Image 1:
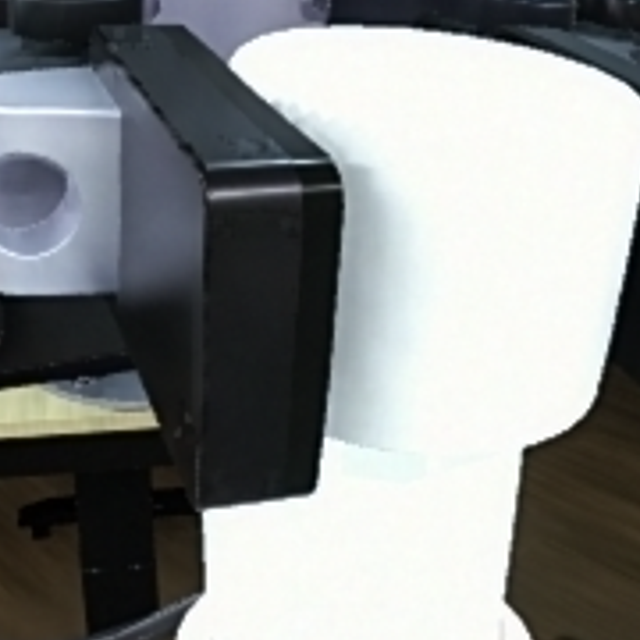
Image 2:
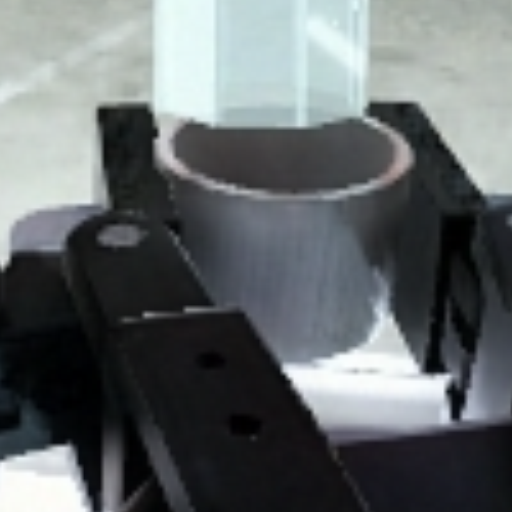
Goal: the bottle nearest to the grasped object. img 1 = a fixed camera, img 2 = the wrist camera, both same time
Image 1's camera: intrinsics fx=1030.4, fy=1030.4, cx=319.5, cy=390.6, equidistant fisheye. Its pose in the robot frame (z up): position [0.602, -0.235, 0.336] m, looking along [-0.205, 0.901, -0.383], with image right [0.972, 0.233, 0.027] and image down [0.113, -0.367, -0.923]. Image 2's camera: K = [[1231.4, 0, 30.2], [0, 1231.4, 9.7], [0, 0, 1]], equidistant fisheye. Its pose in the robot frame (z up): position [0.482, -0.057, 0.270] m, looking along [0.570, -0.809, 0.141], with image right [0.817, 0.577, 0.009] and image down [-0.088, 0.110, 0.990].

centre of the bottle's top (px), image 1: (369, 417)
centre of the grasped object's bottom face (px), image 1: (401, 350)
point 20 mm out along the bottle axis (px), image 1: (380, 171)
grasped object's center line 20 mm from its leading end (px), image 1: (432, 112)
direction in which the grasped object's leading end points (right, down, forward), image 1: [-0.08, 0.86, 0.51]
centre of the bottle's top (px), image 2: (259, 103)
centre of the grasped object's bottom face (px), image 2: (284, 144)
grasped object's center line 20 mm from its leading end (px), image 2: (273, 286)
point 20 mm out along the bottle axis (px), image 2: (253, 257)
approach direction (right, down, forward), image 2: [-0.01, -0.99, -0.14]
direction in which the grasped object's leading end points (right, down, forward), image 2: [-0.01, -0.96, -0.29]
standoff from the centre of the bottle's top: 5 mm
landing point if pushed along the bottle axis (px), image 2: (285, 104)
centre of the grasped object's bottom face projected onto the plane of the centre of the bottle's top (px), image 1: (398, 407)

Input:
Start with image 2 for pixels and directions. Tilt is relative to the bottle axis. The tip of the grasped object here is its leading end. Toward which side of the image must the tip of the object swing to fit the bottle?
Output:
Left

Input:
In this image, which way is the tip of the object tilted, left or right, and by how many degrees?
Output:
Right, 2 degrees

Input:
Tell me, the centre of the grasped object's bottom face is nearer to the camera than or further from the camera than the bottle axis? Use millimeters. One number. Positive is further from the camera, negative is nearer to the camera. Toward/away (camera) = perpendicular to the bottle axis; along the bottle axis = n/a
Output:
0

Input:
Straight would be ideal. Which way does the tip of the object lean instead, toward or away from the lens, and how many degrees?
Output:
Toward the lens, 9°

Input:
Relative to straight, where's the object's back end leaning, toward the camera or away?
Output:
It's leaning away from the camera.

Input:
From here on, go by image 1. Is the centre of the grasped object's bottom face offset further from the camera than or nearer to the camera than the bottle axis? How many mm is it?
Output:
further, 2 mm
